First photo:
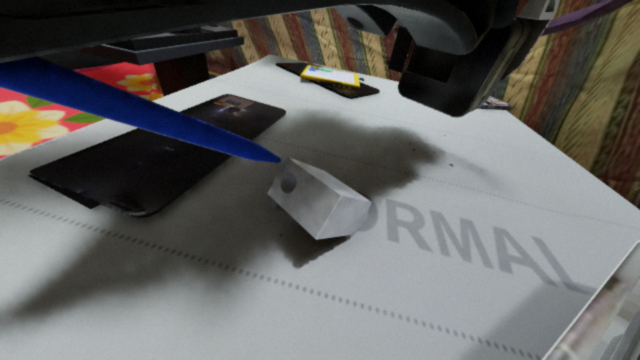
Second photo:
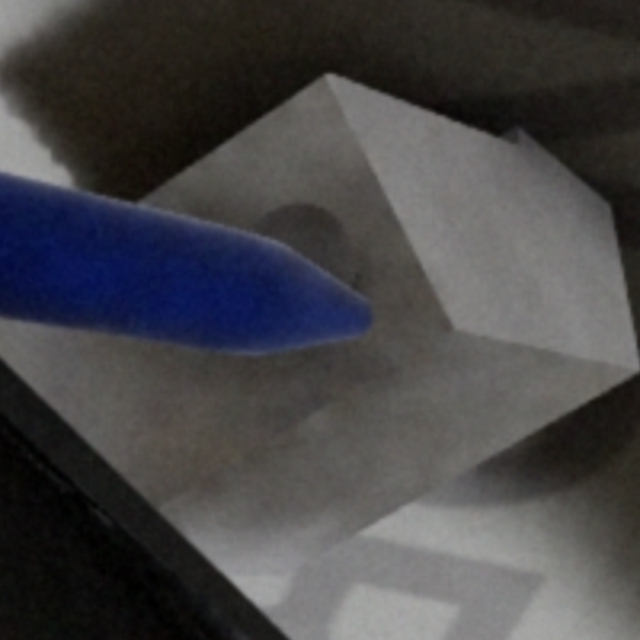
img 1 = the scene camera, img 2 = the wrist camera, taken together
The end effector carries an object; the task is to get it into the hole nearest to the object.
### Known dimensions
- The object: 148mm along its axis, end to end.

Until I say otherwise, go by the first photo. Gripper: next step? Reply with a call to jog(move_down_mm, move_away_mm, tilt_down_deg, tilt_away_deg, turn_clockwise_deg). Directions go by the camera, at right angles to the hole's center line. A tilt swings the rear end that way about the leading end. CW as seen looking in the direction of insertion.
jog(7.4, -2.5, 0, 0, 0)
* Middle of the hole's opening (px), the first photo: (288, 182)
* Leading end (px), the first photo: (280, 160)
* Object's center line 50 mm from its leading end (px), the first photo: (90, 95)
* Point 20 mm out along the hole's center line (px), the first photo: (246, 173)
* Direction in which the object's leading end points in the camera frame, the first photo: [0.53, 0.16, 0.84]
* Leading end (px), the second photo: (363, 318)
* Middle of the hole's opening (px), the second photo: (293, 271)
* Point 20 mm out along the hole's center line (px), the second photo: (119, 230)
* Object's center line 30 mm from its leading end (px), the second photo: (76, 261)
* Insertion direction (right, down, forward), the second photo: [0.58, 0.11, 0.81]
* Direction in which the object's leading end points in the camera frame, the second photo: [0.59, 0.10, 0.80]
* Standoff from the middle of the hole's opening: 5.1 mm
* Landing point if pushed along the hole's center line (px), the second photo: (402, 326)
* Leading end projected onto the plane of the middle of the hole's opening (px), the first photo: (288, 163)
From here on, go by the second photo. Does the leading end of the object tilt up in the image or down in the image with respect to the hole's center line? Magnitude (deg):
Up, 0.5°
